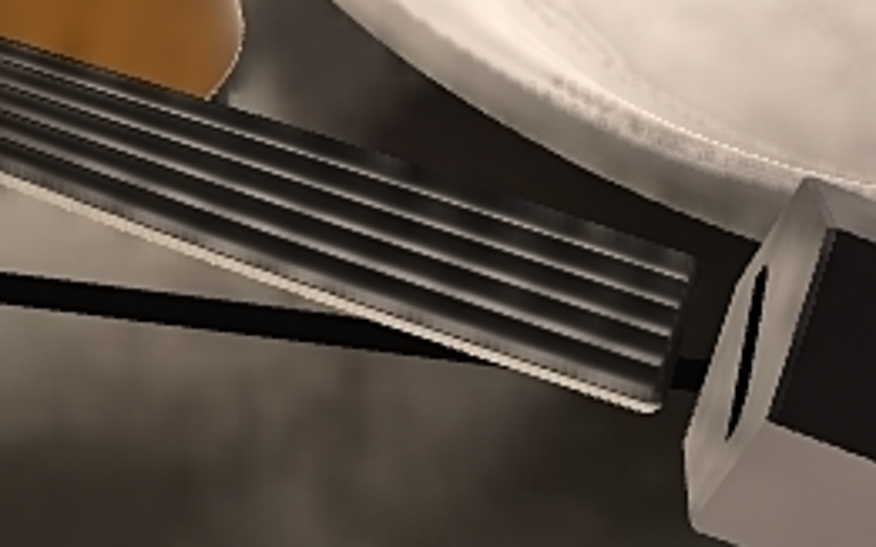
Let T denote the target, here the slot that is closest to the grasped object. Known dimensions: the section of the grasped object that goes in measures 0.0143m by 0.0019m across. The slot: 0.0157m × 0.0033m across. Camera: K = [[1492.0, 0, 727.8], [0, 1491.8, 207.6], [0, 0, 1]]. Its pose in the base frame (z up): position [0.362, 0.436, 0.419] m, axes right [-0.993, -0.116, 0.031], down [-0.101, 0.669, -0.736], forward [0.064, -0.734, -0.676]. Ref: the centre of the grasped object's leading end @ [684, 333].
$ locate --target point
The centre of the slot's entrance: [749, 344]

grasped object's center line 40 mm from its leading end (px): [132, 151]
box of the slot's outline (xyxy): [727, 263, 767, 441]
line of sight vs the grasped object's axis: 86°
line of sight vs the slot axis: 78°
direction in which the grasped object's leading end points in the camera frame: [0.95, 0.32, 0.06]
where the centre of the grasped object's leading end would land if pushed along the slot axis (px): [741, 355]
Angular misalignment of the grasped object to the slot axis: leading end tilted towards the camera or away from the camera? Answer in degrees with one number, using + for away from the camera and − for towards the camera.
-6
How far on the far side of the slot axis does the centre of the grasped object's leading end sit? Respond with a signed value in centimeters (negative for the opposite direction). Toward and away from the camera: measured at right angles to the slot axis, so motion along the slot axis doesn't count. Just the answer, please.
0.12
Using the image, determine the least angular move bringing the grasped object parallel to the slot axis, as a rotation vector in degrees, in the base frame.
[-1, -6, 2]
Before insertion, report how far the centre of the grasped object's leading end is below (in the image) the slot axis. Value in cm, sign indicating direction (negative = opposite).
0.10
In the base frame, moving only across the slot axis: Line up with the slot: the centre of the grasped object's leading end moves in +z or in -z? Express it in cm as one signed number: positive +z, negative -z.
0.14
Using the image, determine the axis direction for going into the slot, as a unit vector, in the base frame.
[-0.94, 0.02, -0.35]
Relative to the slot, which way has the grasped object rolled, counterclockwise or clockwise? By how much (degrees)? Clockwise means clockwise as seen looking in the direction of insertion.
clockwise, 2°
